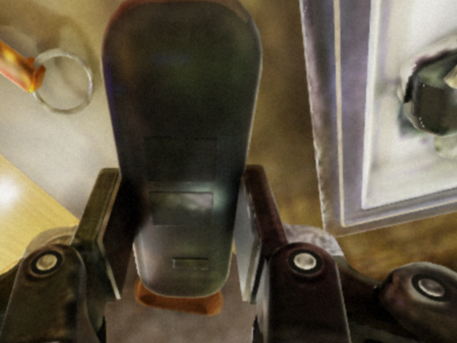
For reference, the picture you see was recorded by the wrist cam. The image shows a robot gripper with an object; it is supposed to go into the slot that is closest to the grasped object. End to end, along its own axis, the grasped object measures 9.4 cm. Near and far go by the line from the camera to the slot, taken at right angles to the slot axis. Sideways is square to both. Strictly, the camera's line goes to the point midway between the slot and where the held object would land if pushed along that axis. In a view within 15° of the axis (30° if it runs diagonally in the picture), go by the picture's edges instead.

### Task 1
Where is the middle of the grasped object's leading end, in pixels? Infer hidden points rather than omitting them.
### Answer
(183,290)
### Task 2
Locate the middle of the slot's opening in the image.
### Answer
(179,294)
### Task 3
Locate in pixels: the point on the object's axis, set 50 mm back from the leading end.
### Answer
(181,188)
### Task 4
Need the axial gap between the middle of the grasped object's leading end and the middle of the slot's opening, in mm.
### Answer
8 mm
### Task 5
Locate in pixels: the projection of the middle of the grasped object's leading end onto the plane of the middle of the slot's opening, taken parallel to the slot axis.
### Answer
(179,299)
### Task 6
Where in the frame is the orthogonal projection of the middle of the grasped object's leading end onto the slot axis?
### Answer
(183,286)
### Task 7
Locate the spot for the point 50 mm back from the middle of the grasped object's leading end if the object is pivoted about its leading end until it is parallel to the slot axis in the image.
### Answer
(220,210)
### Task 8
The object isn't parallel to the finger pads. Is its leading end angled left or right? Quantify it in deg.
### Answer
Left, 0.8°
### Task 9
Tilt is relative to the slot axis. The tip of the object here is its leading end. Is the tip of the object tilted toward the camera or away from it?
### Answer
toward
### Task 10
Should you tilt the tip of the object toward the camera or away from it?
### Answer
away
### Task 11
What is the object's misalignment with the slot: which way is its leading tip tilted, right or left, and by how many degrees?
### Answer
Right, 15.7 degrees
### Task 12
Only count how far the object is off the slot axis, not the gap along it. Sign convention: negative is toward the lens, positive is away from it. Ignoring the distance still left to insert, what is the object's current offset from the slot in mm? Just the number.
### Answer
-2
